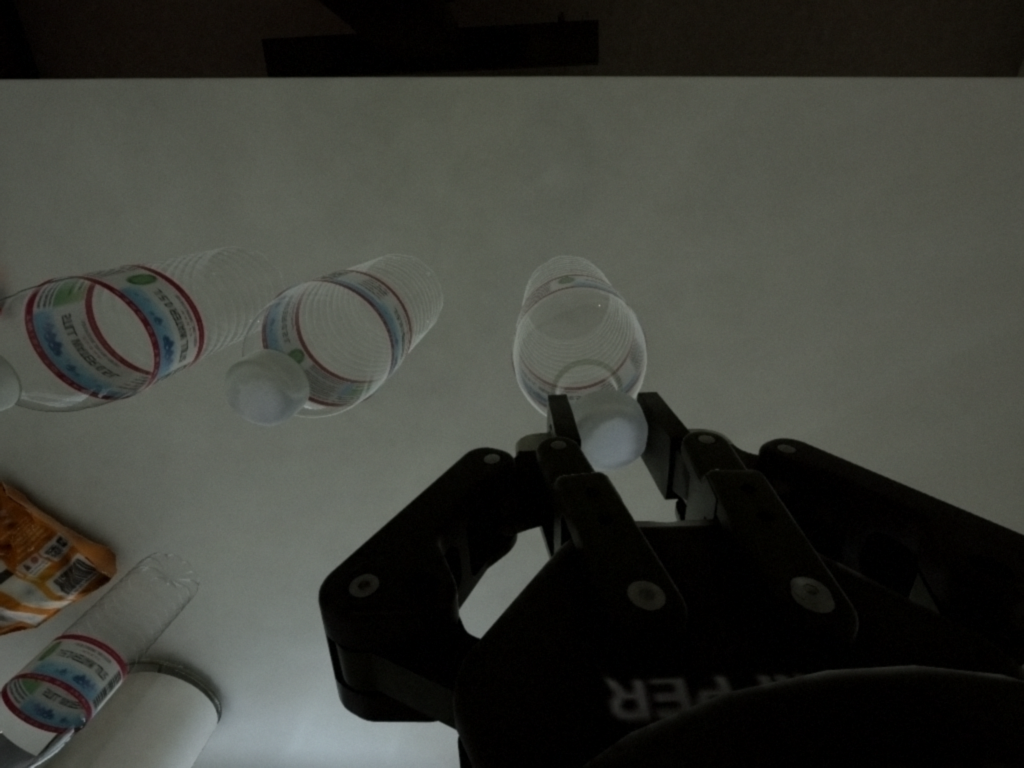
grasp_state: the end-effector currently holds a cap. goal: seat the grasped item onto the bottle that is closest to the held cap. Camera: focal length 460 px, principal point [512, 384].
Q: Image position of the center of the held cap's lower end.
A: [603, 422]

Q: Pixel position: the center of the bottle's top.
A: [589, 404]

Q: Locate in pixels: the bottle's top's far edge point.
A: [596, 431]

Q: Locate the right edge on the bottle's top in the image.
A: [620, 397]

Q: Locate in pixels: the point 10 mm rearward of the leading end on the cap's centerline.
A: [608, 439]

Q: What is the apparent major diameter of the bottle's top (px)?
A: 63 px

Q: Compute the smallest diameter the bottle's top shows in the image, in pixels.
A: 55 px

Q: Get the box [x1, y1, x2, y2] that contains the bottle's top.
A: [558, 376, 620, 432]

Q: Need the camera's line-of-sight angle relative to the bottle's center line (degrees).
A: 25.7°

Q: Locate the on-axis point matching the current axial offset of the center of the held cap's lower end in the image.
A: [590, 408]

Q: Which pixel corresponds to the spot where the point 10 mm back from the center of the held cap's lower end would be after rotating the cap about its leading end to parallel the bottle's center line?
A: [607, 435]

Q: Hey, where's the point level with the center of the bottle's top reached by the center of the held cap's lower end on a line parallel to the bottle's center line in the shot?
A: [602, 418]

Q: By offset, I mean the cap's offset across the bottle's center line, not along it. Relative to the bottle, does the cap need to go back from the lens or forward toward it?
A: Forward toward the lens, 6 mm.

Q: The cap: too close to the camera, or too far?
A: Too far

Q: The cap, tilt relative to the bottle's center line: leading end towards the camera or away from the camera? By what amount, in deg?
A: Towards, 8.5°
